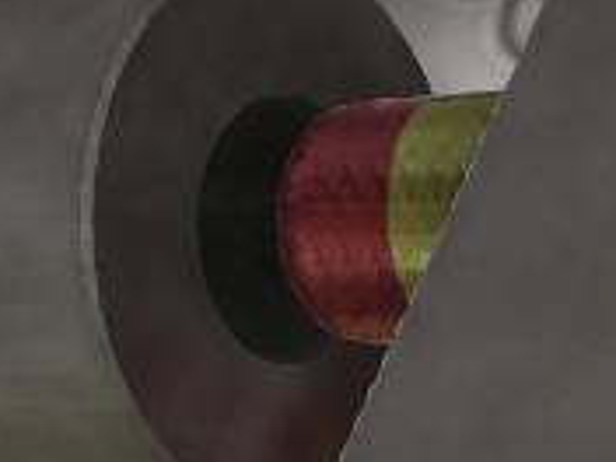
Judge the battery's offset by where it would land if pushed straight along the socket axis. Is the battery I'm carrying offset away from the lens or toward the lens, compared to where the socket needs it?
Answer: It's offset toward the lens.

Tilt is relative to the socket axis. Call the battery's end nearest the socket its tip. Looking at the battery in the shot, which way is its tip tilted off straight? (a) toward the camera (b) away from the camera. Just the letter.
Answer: a
